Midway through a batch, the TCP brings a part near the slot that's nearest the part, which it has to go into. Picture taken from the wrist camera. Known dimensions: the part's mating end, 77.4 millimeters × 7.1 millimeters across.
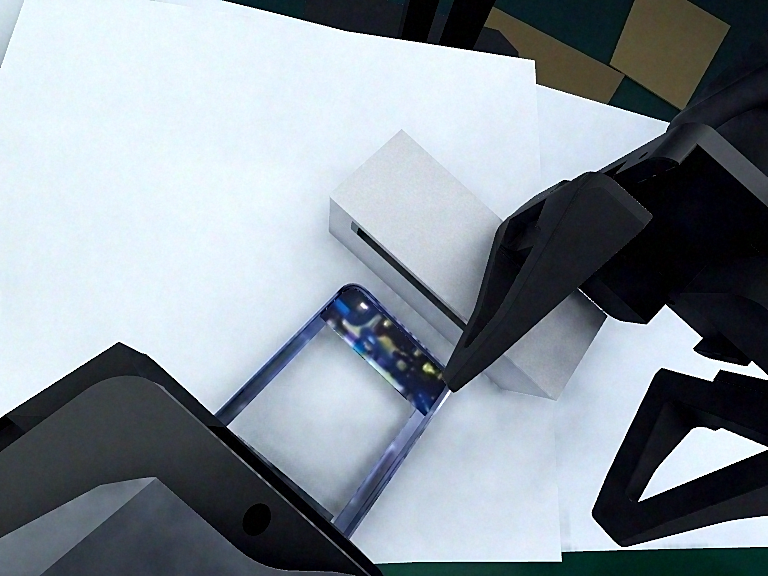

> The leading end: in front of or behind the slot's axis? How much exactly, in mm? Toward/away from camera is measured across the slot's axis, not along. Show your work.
Leading end at (405, 328), slot at (419, 286)
Gap along the axis ≈ 15.0 mm
Pushed straight in, it lands at (422, 307)
Its miss has a component of 13.9 px away from the viewer
Scale that way ≈ 0.65 px/mm
Offset = 13.9 / 0.65 = 21.4 mm
Answer: 21.4 mm behind

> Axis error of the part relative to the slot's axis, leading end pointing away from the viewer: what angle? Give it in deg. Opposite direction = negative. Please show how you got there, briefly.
If it were straight, the part would be seen about 77° from end-on
It's seen about 72° from end-on
Its tail end leans 77 - 72 = 5° toward the viewer, so its leading end points away from the viewer
Answer: 5

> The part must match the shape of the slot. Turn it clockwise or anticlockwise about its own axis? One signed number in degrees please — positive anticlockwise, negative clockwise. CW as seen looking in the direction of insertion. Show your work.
Across its leading end, its midline runs from (357, 282) to (451, 373)
Matched to the slot, that would run from (356, 284) to (453, 373)
So it's rolled about 5° clockwise
Answer: 5
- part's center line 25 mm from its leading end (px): (374, 366)
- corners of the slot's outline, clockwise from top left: (358, 226), (486, 342), (477, 343), (356, 234)
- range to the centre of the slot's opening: 14.5 cm
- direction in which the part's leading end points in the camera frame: [0.64, -0.68, 0.36]
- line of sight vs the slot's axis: 69 degrees
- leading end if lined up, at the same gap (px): (399, 310)
